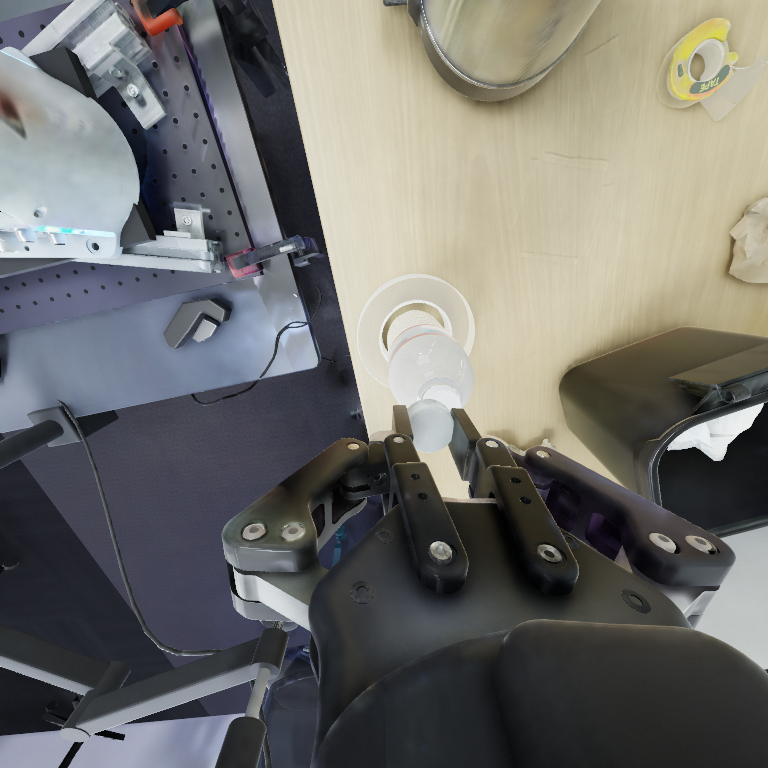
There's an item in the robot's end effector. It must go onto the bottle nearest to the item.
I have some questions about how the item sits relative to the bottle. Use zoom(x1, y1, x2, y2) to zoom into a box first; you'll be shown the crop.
zoom(360, 340, 500, 480)
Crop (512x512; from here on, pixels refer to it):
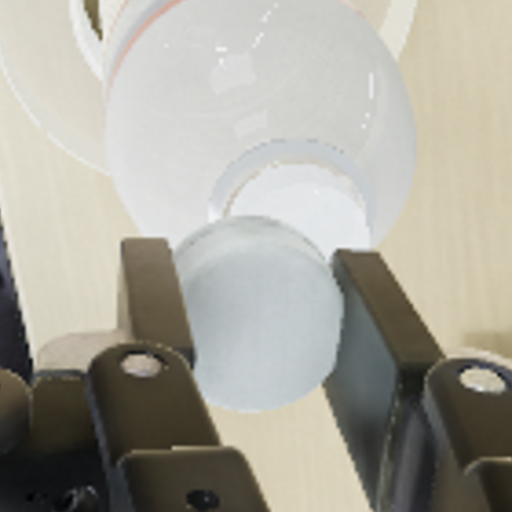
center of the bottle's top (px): [302, 246]
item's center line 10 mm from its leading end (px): [254, 327]
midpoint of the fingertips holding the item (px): [244, 301]
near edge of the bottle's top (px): [283, 187]
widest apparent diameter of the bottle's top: 136 px
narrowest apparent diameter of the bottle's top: 119 px
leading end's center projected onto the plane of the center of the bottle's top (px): [234, 262]
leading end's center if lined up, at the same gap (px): [317, 283]
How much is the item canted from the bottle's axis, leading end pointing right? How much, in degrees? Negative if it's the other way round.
-3
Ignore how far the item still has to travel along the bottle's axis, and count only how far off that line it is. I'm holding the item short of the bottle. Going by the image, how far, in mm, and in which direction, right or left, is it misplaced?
11.4 mm, left
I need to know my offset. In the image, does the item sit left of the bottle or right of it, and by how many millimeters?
Left of it, 11.4 mm
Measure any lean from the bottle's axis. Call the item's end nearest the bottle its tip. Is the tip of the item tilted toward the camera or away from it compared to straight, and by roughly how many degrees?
Away from the camera, 6°
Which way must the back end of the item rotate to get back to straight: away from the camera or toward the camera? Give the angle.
Away from the camera, 6°
